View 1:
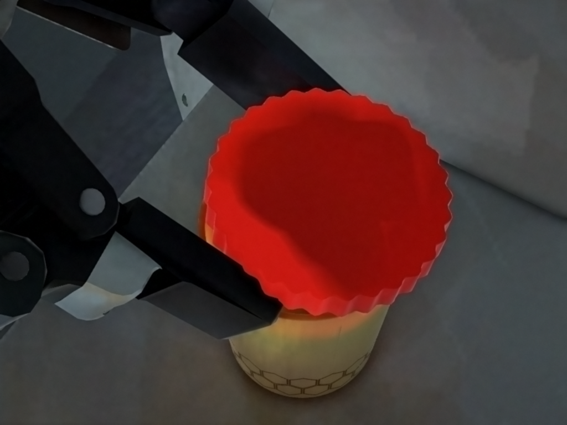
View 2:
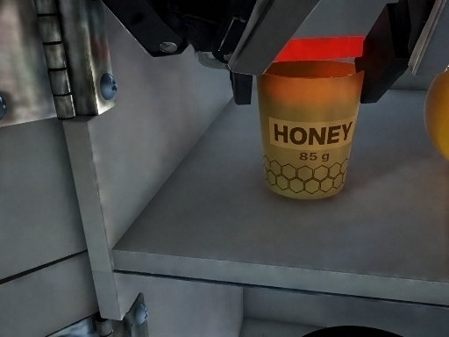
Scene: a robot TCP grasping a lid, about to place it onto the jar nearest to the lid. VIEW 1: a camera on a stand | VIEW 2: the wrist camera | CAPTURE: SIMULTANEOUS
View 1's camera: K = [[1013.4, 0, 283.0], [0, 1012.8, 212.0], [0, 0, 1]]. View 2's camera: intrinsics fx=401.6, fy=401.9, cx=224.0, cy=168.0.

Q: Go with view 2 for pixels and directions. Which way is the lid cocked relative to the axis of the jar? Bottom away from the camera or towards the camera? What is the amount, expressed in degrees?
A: Towards, 6 degrees
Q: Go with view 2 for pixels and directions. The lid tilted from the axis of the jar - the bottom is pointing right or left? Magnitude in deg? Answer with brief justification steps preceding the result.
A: Bottom at (301, 58)
10 mm back along its center line: (301, 33)
If it were straight, that would be at (302, 33)
The difference has a component of 0.8 px left
At about 2.45 px/mm, that's 0.8 / 2.45 = 0.3 mm
Its rear end leans asin(0.3 / 10) = 2° that way, so its bottom points right
Answer: Right, 2 degrees
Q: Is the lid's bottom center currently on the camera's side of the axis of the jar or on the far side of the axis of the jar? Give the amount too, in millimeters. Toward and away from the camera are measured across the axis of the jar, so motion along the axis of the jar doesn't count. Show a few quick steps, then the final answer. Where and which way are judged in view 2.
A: View 2: bottom at (301, 58), jar at (309, 67)
View 1: bottom at (325, 206), jar at (305, 222)
Let g be the gap along the axis, d the offset away from view 2's camera, and s the offset to the right in view 2
s ≈ -3.6 mm
In view 2 it looks 3.9 mm out along the axis: 0.99 g + 0.16 d = 3.9
In view 1 it looks 4.0 mm across the axis (right is positive): 0.88 d - 0.47 s = 4.0
Solving: g = 3.5 mm, d = 2.6 mm
Answer: Far side, 2.6 mm
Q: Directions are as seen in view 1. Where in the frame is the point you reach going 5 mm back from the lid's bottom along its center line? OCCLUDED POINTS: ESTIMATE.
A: (328, 194)
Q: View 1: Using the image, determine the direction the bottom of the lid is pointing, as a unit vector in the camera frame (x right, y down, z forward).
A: [-0.11, 0.50, 0.86]
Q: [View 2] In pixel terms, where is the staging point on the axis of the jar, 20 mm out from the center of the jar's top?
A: (312, 16)
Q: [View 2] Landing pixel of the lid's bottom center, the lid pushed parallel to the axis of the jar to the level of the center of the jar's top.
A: (300, 66)
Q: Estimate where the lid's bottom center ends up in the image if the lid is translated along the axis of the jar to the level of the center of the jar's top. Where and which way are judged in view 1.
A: (324, 215)
